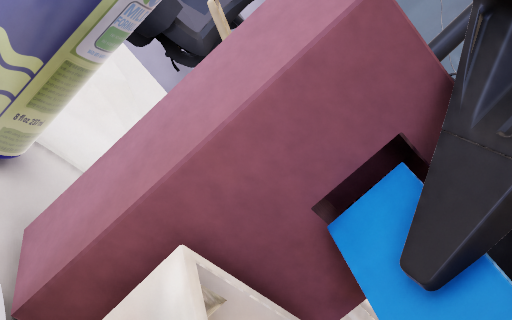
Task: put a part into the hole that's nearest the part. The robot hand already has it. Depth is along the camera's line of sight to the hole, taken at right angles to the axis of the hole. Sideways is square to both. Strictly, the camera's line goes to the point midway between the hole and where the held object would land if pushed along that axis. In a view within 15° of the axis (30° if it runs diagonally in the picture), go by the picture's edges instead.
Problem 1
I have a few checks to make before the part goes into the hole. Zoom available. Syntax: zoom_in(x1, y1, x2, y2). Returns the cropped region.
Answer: zoom_in(230, 40, 510, 320)
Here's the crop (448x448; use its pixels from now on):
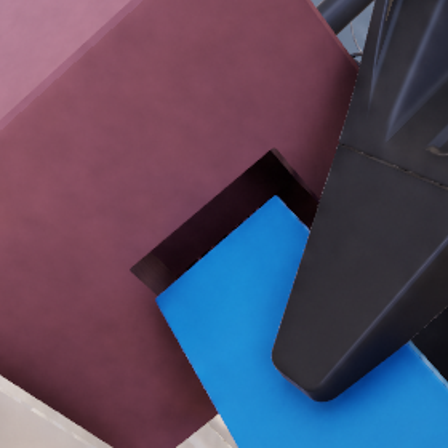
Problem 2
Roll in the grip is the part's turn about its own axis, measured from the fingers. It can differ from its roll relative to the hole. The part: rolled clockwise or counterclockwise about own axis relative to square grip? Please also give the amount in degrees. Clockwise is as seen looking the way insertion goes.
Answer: Counterclockwise, 6 degrees
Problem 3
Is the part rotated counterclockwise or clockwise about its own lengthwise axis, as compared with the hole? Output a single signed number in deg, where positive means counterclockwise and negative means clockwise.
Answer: 1
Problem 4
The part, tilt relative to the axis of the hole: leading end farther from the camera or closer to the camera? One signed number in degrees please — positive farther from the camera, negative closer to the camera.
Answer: 0
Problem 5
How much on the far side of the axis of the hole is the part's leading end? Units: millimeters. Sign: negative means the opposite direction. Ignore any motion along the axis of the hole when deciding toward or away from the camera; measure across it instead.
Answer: 4.1
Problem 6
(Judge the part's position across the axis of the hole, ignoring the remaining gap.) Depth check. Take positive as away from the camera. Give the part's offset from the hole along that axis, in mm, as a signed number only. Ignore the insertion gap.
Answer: +4.1
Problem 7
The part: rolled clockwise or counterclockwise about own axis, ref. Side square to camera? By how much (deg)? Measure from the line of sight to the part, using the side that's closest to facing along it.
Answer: Counterclockwise, 8 degrees
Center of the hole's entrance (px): (249, 260)
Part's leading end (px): (256, 287)
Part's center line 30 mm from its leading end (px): (334, 395)
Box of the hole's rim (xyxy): [128, 146, 363, 359]
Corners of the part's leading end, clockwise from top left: (153, 298), (274, 193), (354, 276), (239, 371)
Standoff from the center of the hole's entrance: 2.7 mm
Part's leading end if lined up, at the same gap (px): (255, 268)
